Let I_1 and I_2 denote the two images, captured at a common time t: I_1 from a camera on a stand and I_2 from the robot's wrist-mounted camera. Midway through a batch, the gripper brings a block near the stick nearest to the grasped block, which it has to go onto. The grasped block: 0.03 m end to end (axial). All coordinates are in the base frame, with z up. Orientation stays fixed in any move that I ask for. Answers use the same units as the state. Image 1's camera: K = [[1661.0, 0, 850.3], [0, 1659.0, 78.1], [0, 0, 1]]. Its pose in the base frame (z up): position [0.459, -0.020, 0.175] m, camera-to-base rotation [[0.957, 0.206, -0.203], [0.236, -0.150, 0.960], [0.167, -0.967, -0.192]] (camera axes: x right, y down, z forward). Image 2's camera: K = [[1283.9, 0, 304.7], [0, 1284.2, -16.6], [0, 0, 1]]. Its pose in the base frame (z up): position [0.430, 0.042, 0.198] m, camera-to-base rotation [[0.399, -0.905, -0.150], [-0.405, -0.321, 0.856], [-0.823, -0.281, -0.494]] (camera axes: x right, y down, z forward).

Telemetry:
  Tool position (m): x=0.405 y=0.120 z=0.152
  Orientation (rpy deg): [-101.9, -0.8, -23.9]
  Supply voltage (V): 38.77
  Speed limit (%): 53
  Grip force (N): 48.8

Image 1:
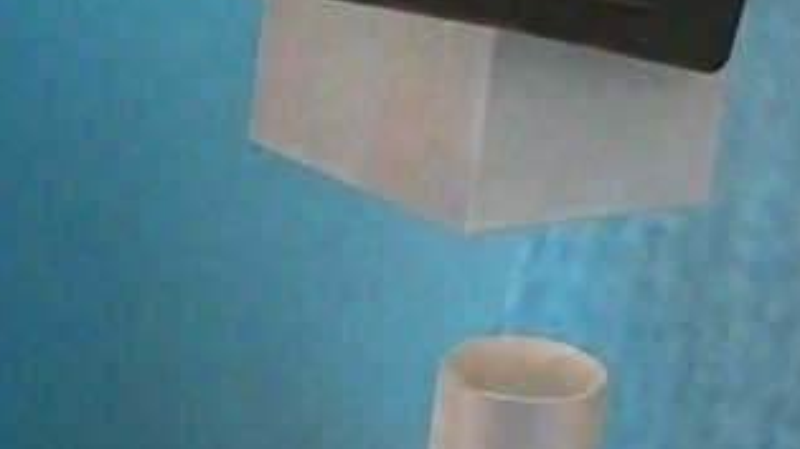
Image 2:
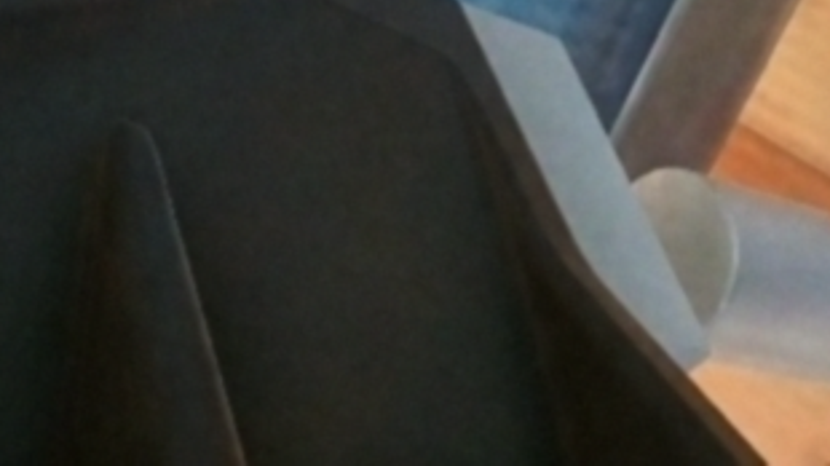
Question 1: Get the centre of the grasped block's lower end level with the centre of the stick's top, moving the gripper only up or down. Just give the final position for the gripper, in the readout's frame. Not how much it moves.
x=0.405 y=0.120 z=0.134
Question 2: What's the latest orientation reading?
[-101.9, -0.8, -23.9]
